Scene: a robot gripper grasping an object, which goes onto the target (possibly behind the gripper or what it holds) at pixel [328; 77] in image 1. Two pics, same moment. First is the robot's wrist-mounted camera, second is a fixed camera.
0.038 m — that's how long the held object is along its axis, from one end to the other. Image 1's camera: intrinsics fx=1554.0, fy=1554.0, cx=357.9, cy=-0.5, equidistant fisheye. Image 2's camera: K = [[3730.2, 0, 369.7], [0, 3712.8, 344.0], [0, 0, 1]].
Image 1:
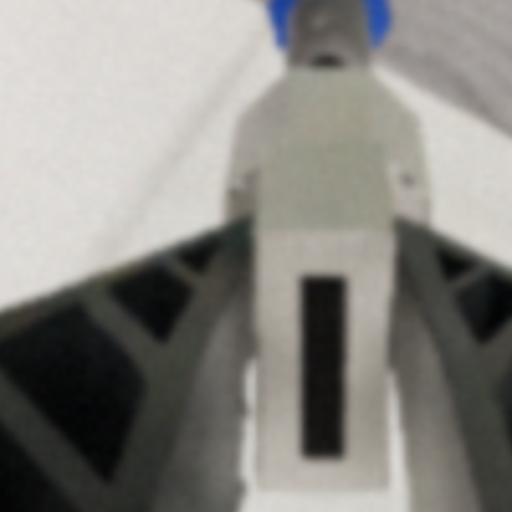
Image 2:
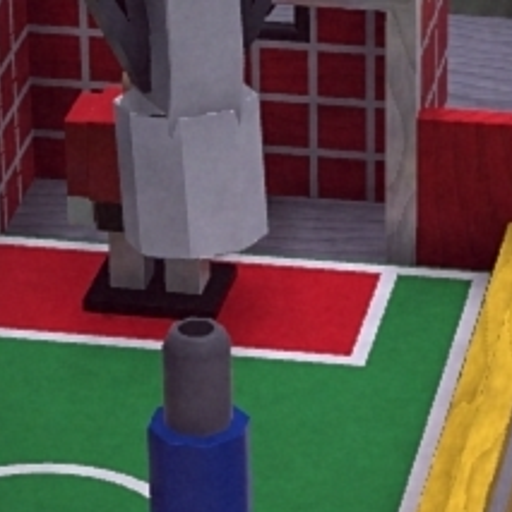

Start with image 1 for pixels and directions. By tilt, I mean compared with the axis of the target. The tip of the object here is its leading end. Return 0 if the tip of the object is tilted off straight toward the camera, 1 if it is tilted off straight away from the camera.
1

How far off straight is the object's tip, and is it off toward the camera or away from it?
8°, away from the camera
